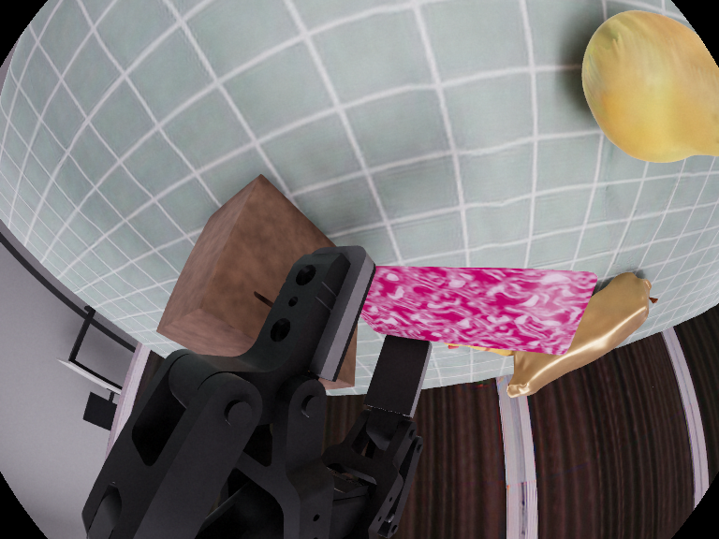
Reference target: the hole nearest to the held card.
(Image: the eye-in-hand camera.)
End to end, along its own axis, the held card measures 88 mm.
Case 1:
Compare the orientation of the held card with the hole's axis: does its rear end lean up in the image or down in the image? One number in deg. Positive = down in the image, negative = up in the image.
+20
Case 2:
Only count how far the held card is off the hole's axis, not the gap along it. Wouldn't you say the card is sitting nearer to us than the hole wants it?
Yes
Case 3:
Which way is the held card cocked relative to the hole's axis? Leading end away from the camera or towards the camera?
Away
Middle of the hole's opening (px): (301, 323)
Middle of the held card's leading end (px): (348, 305)
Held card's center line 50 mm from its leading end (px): (470, 317)
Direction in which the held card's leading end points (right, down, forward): [-0.84, -0.03, 0.54]
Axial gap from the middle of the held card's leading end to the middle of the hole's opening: 33.4 mm
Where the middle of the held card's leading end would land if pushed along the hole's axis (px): (291, 322)
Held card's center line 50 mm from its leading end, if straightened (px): (465, 265)
